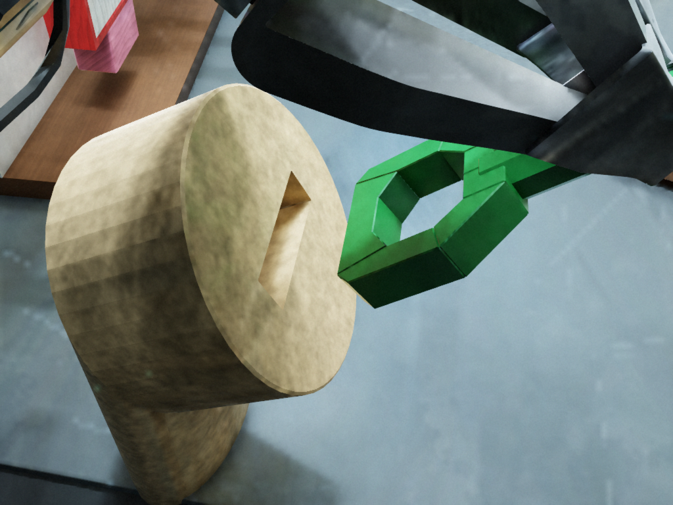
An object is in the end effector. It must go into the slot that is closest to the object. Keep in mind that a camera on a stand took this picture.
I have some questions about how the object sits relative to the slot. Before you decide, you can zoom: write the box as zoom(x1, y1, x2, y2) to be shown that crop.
zoom(130, 50, 540, 460)
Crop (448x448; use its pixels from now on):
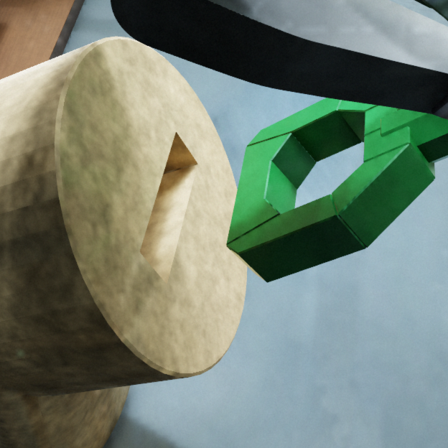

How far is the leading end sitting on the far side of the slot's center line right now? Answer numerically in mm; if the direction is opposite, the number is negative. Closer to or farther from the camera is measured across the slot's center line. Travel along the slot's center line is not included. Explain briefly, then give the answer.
Leading end at [250, 207], slot at [171, 203]
Gap along the axis ≈ 19.1 mm
Pushed straight in, it lands at [180, 224]
Its miss has a component of 2.8 px to the far side
Scale that way ≈ 1.99 px/mm
Offset = 2.8 / 1.99 = 1.4 mm
Answer: 1.4

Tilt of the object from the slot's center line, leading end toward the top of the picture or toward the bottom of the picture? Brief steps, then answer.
Leading end at [250, 207]
30 mm back along its center line: [364, 158]
If it were straight, that would be at [375, 176]
The difference has a component of 19.8 px toward the top of the picture
At about 4.72 px/mm, that's 19.8 / 4.72 = 4.2 mm
Its tail end leans asin(4.2 / 30) = 8° that way, so its leading end points toward the bottom of the picture
Answer: down

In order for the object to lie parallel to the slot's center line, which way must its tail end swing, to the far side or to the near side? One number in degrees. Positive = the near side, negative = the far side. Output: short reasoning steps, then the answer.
If it were straight, the object would be seen about 67° from end-on
It's seen about 60° from end-on
Its tail end leans 67 - 60 = 7° to the near side, so its leading end points to the far side
Answer: -7

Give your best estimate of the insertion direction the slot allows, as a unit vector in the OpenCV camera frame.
[-0.88, 0.21, 0.42]

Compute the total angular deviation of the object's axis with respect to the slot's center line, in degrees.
11°
